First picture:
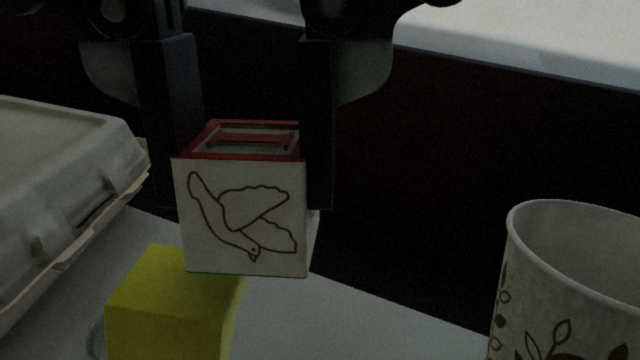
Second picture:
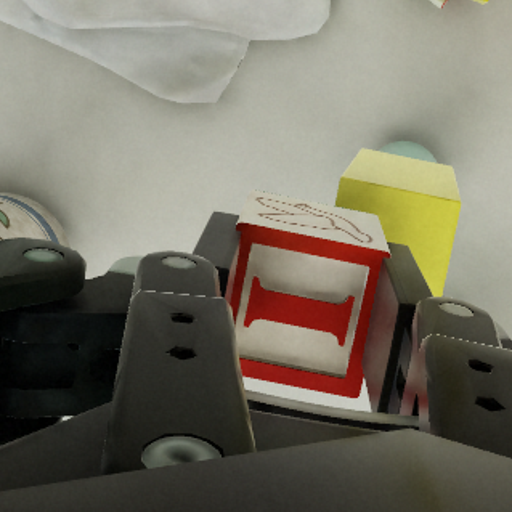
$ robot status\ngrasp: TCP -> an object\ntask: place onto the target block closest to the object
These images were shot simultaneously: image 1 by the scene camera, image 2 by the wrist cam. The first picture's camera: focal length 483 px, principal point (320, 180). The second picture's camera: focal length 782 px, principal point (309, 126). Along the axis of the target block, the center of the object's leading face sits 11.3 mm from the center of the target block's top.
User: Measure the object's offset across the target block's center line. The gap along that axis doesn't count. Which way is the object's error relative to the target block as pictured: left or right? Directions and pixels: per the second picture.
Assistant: Left
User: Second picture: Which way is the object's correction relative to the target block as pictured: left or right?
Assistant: Right
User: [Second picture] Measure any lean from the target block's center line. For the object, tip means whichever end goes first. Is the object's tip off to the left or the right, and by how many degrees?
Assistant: The left, 8°
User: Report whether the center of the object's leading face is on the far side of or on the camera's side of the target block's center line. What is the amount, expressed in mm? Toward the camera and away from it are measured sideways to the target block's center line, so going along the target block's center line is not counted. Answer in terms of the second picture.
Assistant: 7.9 mm to the far side
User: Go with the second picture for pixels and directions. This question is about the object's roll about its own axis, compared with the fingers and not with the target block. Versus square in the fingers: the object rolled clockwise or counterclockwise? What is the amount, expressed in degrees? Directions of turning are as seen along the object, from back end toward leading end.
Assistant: 1° clockwise
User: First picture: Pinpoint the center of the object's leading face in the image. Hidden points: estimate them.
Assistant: (258, 243)
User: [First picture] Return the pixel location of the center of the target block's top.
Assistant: (182, 278)
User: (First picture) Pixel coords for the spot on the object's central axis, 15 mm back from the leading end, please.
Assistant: (255, 192)
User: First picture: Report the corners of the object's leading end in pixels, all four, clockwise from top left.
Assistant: (220, 215), (319, 220), (307, 279), (184, 272)
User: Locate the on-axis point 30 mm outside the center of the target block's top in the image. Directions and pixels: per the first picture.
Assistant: (184, 177)
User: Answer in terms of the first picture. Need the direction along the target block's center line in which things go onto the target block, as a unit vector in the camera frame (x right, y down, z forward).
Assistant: [-0.13, 0.90, 0.41]
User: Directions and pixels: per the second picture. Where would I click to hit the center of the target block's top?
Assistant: (388, 248)
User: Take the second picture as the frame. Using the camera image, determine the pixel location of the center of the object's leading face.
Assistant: (301, 264)
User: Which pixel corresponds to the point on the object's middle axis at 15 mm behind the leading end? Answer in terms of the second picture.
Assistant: (300, 286)
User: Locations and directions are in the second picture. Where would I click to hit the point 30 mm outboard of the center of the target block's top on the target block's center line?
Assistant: (382, 285)
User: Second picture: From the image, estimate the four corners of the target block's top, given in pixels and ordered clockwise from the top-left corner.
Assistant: (339, 175), (462, 201), (437, 321), (316, 293)
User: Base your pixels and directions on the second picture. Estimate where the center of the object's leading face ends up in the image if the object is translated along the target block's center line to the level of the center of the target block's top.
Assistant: (308, 252)
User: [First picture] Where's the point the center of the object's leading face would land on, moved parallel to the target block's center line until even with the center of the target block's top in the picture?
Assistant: (255, 278)
